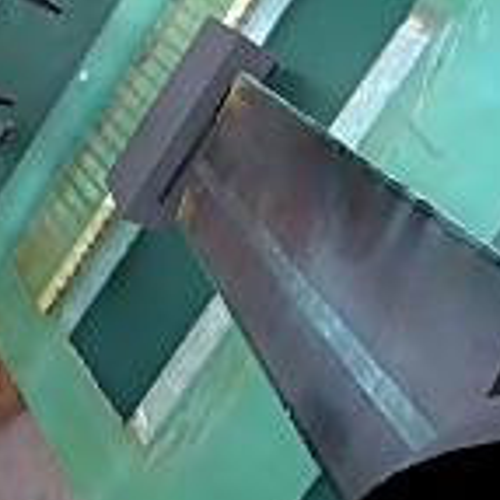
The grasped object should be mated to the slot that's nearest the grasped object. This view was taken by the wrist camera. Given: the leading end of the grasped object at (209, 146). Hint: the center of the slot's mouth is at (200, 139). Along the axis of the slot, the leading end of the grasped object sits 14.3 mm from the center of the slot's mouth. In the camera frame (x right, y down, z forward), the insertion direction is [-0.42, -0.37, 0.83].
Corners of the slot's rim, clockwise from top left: (240, 70), (247, 74), (161, 205), (154, 202)
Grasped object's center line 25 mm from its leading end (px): (226, 167)
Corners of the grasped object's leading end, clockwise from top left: (238, 70), (244, 73), (180, 219), (174, 217)
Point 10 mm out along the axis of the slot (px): (207, 146)
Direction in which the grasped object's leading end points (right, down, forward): [-0.40, -0.35, 0.85]
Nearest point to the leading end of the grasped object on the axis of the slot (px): (210, 150)
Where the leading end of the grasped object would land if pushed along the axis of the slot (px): (199, 135)
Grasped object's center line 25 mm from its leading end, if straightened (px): (228, 168)

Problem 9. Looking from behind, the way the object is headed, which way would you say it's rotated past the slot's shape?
Counterclockwise.

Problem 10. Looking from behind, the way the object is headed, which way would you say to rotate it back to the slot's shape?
Clockwise.

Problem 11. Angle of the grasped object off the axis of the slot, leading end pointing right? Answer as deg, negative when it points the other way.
1

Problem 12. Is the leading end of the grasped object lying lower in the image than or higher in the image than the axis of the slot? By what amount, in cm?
0.17 cm higher
